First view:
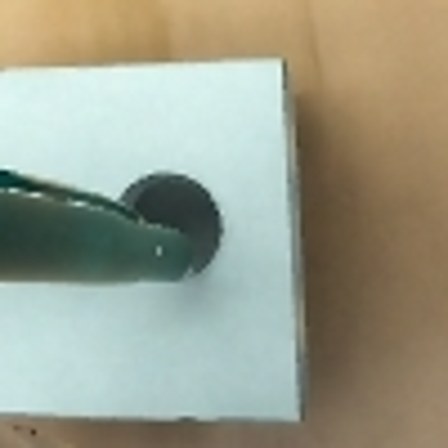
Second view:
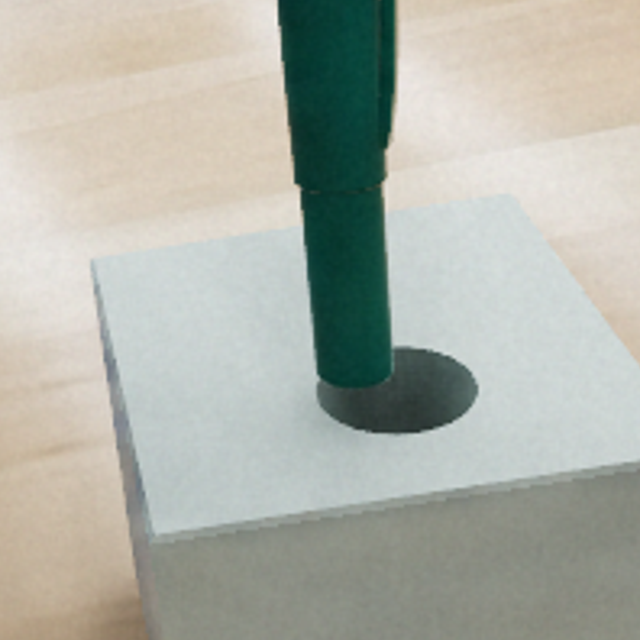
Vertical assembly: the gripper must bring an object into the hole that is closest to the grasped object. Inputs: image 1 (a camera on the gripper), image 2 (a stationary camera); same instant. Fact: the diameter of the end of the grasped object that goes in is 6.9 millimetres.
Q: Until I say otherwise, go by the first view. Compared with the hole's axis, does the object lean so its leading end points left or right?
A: right
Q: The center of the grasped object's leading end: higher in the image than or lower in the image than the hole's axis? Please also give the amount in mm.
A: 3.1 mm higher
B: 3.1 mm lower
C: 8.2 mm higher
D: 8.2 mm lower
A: B
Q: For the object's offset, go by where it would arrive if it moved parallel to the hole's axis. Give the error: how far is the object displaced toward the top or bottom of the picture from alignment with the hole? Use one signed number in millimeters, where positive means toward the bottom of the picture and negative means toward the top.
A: +3.1 mm
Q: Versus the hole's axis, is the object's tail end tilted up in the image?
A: yes
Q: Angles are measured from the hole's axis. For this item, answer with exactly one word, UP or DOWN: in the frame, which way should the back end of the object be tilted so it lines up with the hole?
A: DOWN
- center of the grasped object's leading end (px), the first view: [167, 255]
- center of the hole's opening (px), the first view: [166, 227]
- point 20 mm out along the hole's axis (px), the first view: [146, 226]
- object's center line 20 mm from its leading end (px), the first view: [114, 248]
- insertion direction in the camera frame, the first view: [0.29, 0.13, 0.95]
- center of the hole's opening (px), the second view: [396, 389]
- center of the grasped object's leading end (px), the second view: [355, 377]
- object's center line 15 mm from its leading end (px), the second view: [342, 192]
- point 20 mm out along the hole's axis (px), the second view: [377, 158]
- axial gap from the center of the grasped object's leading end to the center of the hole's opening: 1.8 mm
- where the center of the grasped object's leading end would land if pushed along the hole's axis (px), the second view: [357, 396]
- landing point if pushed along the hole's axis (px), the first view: [169, 255]
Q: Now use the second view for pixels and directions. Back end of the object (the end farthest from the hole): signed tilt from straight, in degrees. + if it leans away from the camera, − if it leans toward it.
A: 10°
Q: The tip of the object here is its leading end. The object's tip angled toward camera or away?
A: toward
